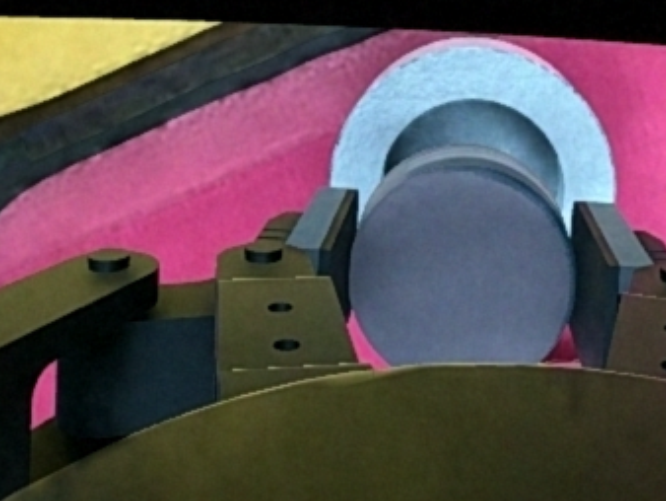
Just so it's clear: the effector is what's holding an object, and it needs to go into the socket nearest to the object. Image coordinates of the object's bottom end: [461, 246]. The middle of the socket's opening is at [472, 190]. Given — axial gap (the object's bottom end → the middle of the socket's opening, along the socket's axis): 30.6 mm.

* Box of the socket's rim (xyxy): [379, 98, 564, 282]
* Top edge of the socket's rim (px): [472, 98]
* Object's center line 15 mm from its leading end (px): [462, 272]
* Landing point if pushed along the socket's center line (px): [461, 204]
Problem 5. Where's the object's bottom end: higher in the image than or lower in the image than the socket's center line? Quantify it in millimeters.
3.1 mm lower
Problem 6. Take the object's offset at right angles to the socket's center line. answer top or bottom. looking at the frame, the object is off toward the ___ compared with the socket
bottom
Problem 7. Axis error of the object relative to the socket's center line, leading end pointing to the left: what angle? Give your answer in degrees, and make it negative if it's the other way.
0
